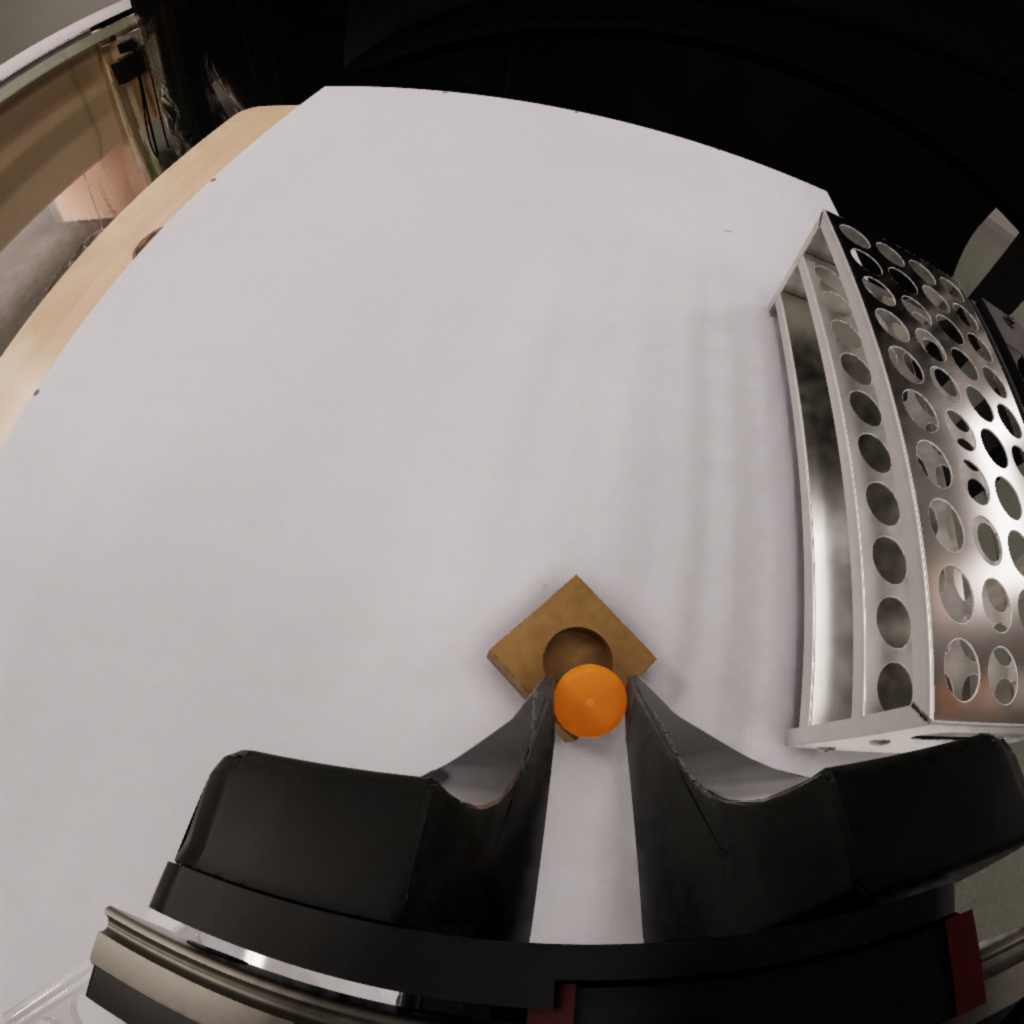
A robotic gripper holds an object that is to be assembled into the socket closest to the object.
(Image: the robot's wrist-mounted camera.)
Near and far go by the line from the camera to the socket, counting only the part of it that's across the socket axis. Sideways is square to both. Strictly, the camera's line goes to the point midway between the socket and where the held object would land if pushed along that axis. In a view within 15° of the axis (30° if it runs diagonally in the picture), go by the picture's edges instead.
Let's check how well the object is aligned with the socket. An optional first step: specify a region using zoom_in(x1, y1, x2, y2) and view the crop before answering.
zoom_in(410, 570, 690, 850)
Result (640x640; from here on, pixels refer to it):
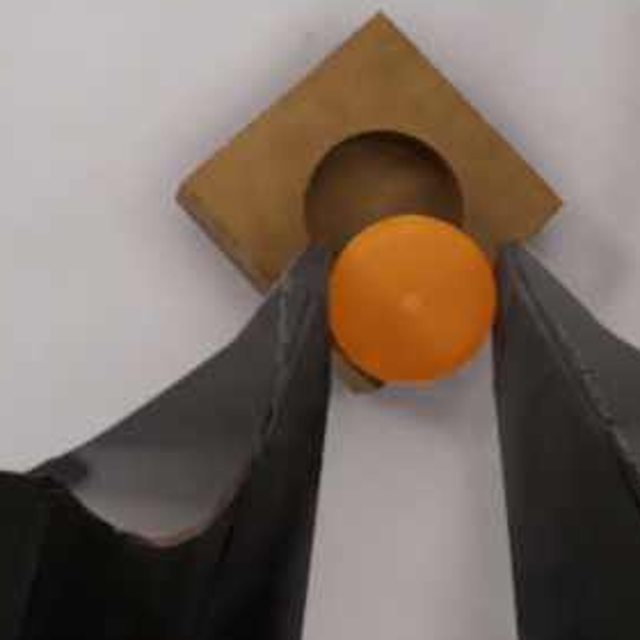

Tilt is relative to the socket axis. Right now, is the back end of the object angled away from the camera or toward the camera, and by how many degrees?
Toward the camera, 17 degrees

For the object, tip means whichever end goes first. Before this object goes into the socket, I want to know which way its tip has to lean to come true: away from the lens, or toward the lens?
Toward the lens
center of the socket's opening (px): x=385, y=209
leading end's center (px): x=410, y=295
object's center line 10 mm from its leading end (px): x=411, y=301
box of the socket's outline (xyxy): [303, 130, 464, 290]
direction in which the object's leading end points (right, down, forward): [0.13, 0.27, 0.95]
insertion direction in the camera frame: [-0.11, 0.43, 0.90]
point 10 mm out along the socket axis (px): x=402, y=197
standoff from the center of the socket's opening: 8.7 mm
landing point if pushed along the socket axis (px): x=394, y=301
